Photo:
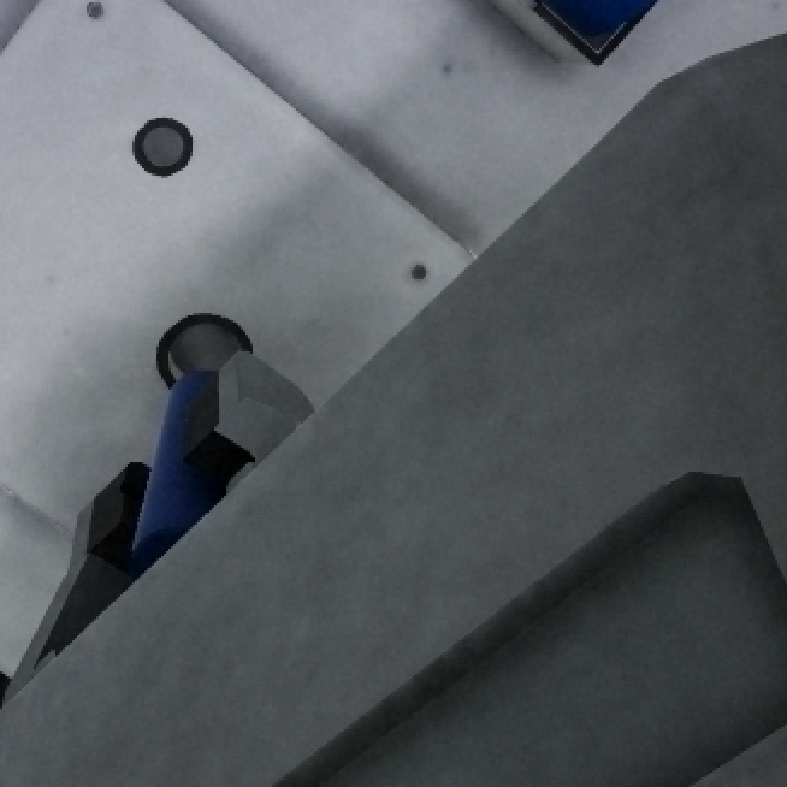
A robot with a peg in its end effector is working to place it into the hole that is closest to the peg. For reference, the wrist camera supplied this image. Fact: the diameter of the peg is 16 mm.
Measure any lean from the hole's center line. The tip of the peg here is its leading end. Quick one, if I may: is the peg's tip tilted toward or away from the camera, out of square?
Toward

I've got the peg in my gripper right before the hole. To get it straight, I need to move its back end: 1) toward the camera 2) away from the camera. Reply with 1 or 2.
1

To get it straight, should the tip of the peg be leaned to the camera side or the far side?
Lean it 6° to the far side.

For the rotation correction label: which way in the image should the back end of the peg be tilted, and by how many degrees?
Right, 5°
